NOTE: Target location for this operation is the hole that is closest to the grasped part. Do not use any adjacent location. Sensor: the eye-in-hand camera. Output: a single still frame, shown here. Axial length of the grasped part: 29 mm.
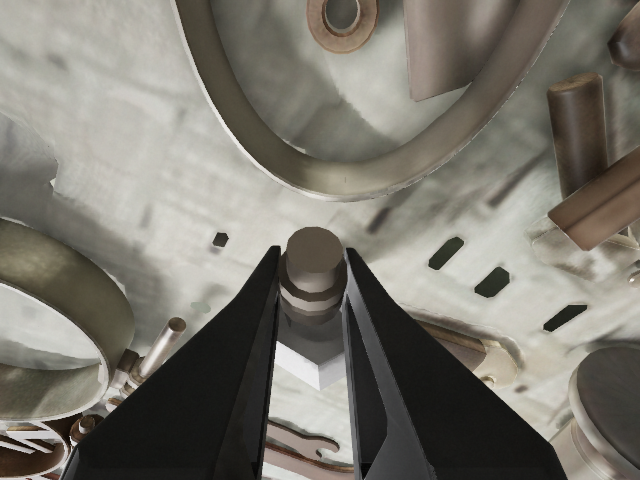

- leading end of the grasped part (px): (310, 296)
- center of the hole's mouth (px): (319, 308)
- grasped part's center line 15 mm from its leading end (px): (313, 274)
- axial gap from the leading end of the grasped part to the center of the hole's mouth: 4.0 mm
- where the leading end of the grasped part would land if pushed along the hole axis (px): (311, 302)
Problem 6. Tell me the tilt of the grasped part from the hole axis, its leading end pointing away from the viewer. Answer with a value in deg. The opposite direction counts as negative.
+6
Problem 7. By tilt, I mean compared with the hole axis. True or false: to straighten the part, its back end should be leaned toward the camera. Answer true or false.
false
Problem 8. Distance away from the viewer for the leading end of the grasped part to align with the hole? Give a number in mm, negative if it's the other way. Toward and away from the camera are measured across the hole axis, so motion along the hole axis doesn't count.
-2.9
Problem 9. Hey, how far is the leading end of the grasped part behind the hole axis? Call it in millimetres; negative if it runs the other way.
+2.9
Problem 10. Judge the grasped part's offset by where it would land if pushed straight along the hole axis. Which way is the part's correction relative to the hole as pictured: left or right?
Right
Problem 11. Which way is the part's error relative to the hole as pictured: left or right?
Left
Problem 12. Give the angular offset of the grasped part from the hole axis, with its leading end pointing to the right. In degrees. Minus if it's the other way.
-5
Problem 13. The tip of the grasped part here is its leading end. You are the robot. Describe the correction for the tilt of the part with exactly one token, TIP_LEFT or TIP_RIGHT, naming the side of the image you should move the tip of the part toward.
TIP_RIGHT
